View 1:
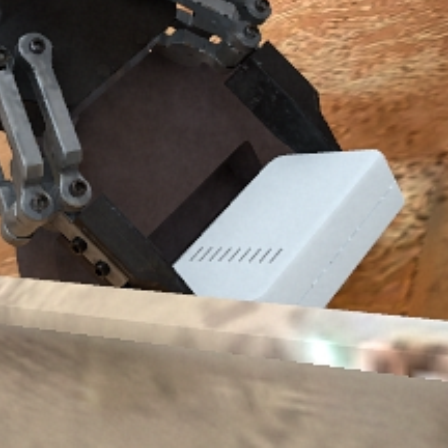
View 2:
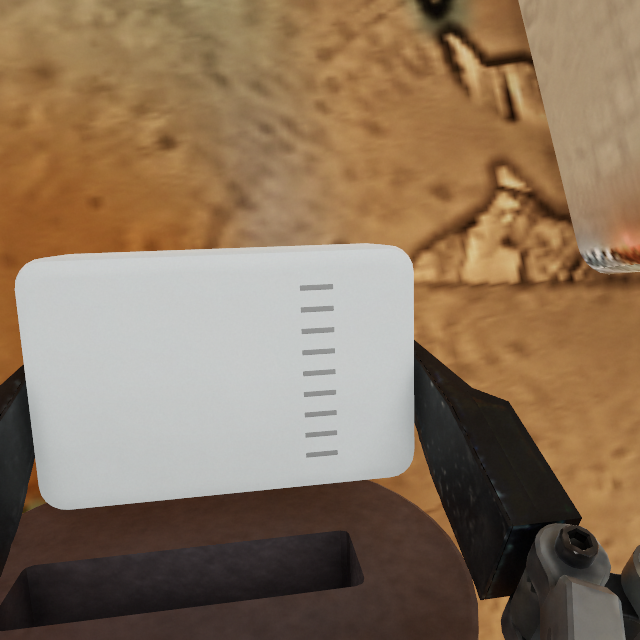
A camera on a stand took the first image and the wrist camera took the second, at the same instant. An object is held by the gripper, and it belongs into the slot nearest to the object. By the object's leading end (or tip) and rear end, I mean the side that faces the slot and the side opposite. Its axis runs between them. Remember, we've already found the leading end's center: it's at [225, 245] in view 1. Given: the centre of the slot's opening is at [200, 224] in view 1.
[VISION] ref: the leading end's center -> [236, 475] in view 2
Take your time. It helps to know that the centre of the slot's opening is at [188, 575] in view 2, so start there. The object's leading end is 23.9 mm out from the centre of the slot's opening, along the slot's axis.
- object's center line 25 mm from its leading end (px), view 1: [278, 245]
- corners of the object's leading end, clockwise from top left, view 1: [271, 157], [295, 204], [175, 342], [145, 292]
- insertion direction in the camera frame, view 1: [-0.71, 0.09, 0.70]
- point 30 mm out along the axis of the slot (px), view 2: [177, 455]
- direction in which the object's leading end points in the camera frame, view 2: [0.03, 0.99, 0.16]
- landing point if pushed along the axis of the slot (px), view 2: [243, 568]
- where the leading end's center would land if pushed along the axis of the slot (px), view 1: [179, 245]
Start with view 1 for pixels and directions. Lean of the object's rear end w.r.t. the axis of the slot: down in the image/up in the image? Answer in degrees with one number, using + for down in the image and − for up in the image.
+0.7
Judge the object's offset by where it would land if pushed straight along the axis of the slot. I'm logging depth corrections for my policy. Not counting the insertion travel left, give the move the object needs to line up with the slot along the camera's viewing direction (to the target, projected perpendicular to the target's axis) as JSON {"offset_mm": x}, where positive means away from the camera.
{"offset_mm": 10.4}
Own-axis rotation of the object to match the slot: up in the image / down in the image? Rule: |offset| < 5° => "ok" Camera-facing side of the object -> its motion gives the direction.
ok
